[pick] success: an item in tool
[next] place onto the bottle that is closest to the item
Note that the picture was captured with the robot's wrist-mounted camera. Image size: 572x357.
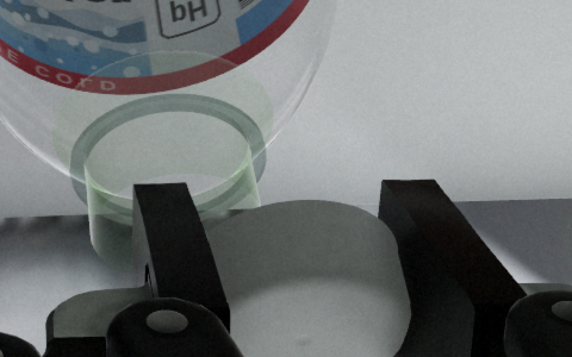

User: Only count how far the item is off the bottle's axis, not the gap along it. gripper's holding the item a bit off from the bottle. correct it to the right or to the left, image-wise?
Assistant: to the left

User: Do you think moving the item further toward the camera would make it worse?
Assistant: Yes

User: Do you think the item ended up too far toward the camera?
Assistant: Yes

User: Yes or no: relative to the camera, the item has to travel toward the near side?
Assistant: No
